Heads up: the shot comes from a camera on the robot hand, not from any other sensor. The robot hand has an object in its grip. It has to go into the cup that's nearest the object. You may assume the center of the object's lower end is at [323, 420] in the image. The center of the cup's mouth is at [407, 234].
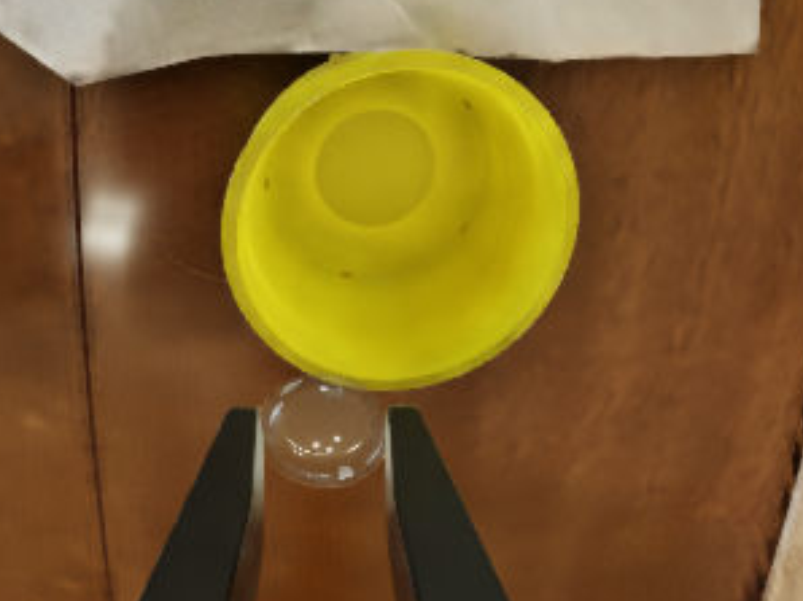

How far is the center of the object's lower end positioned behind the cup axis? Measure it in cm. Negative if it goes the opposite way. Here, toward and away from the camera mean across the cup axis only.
1.28

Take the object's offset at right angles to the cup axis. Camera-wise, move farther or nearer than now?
Nearer

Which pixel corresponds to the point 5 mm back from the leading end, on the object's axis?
[325, 440]

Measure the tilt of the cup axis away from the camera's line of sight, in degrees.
25.1 degrees

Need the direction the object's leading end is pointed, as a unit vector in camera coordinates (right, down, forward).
[-0.05, -0.43, 0.90]

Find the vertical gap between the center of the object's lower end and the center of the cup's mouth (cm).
2.39 cm

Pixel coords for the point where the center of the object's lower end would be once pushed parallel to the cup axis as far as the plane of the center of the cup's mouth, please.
[307, 340]

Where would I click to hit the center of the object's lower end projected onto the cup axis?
[441, 300]
